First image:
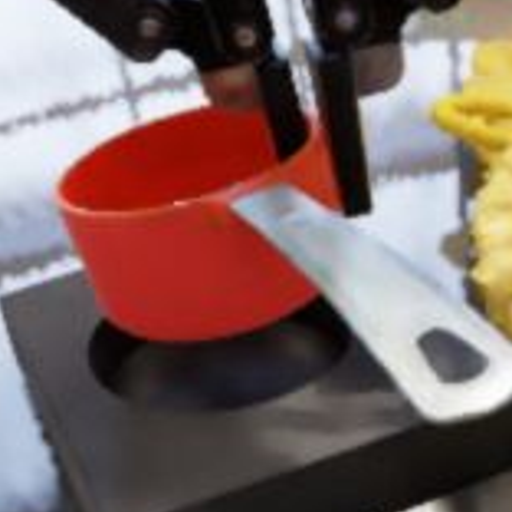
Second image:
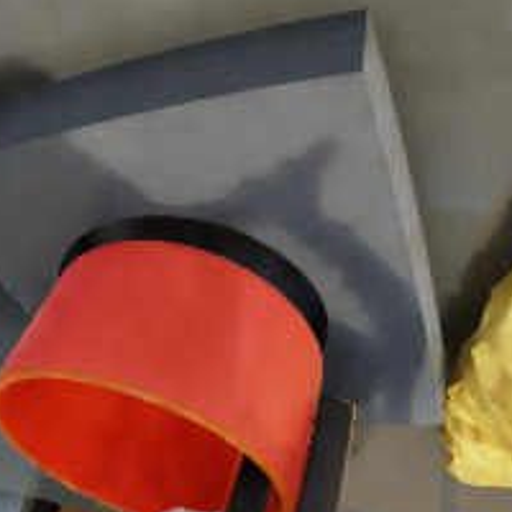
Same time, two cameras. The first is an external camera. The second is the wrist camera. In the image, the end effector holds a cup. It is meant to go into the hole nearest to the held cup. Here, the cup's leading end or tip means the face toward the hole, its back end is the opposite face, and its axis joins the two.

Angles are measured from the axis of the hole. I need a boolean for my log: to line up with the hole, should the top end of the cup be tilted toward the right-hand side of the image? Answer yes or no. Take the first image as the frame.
yes

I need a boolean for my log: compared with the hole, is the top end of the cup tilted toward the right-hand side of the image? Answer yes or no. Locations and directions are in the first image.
no

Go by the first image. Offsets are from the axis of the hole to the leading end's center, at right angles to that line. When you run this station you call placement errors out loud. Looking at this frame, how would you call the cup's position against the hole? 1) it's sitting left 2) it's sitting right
2

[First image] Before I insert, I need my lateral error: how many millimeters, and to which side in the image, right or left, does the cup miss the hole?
3.0 mm, right

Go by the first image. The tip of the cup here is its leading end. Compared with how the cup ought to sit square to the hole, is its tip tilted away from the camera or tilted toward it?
Toward it

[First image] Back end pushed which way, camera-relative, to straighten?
Toward the camera.

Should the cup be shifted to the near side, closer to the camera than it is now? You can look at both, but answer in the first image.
Yes
